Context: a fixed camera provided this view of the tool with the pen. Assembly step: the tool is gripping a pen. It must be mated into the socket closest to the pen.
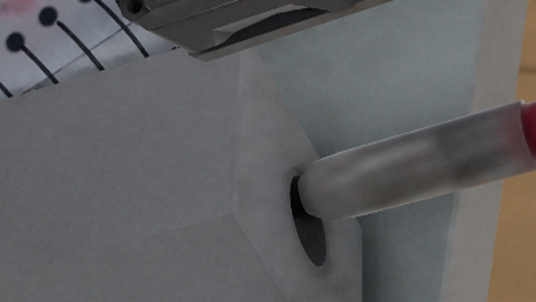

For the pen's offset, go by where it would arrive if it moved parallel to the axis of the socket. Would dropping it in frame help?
Yes

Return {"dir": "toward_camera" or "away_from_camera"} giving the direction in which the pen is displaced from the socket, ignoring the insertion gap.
{"dir": "toward_camera"}
